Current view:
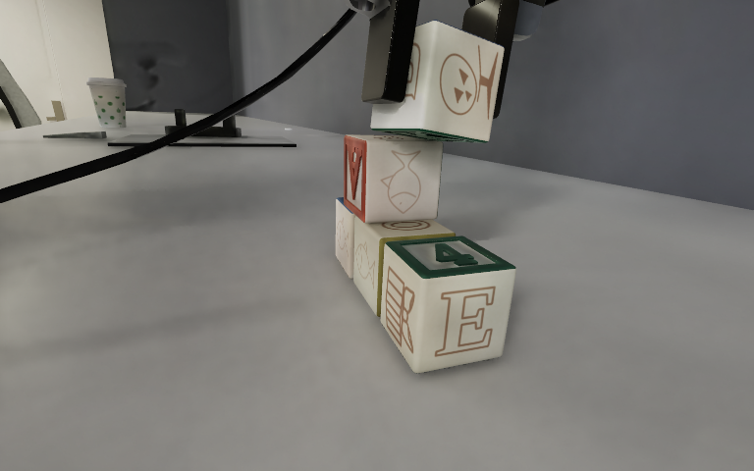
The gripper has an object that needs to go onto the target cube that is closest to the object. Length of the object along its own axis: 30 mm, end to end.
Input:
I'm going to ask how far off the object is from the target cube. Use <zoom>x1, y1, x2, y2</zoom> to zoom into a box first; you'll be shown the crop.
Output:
<zoom>230, 0, 570, 340</zoom>
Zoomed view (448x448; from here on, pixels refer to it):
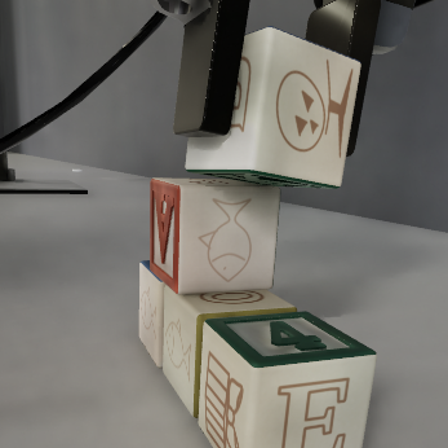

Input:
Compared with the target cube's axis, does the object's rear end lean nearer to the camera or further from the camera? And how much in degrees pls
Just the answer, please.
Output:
7° further

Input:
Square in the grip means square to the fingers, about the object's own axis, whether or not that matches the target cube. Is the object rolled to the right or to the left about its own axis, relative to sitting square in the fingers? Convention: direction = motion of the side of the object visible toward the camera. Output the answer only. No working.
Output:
Right

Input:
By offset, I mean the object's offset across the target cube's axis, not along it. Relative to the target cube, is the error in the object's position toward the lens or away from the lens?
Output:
Away from the lens

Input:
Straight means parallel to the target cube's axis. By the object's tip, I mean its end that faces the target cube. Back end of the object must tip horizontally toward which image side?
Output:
Left

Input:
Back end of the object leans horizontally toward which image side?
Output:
Right

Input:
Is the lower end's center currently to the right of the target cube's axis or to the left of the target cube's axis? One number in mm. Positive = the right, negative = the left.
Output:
3.5

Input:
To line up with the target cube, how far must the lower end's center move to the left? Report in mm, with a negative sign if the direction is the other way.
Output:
3.5

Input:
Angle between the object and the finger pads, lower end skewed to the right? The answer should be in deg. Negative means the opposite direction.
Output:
0

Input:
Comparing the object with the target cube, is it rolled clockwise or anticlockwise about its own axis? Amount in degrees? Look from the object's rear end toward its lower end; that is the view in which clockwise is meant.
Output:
12° anticlockwise

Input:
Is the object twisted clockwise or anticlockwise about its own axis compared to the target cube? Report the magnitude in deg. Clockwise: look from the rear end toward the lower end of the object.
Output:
12° anticlockwise

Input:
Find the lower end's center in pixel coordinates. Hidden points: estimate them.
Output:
(260, 180)

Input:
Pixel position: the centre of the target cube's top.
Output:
(238, 301)

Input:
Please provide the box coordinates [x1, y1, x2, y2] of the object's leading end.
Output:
[182, 171, 342, 189]

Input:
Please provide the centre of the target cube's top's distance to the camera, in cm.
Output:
14.1 cm

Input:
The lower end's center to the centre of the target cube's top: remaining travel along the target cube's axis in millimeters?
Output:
32.6 mm

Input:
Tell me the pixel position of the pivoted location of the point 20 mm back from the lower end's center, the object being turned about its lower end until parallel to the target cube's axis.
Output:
(266, 97)

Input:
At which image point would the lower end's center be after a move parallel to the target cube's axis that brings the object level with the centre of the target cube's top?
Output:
(251, 300)
